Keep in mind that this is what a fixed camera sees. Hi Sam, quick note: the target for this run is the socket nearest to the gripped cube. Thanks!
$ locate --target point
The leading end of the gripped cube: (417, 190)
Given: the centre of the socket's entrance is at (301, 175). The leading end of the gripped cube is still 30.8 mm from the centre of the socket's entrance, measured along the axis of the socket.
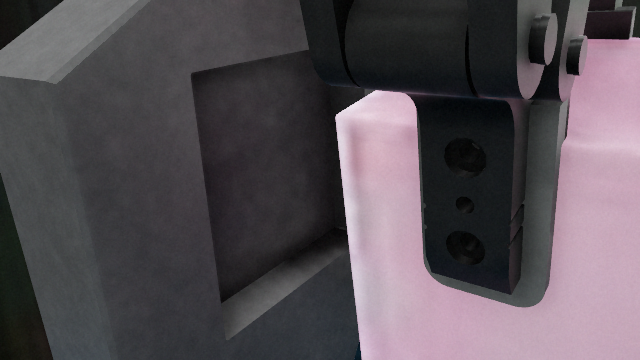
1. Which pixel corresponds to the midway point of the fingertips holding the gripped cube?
(537, 195)
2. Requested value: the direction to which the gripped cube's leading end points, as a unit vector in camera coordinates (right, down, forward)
[-0.81, -0.18, 0.56]
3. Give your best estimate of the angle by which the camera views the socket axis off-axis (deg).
54°
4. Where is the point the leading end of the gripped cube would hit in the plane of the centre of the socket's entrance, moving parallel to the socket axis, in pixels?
(325, 172)
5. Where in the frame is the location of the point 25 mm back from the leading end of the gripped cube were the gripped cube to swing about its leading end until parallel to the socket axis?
(510, 208)
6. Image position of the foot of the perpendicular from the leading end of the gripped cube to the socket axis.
(397, 195)
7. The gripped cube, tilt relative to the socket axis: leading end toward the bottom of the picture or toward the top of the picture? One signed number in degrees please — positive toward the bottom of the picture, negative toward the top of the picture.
0
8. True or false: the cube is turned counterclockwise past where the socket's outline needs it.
True
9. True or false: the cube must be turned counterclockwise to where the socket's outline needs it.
False
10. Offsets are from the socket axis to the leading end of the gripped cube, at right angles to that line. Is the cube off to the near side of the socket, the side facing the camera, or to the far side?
far
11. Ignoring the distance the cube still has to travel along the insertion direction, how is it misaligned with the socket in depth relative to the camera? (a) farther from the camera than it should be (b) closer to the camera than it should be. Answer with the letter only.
a
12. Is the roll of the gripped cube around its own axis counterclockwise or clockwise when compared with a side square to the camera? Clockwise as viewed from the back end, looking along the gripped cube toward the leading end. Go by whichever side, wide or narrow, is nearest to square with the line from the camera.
counterclockwise
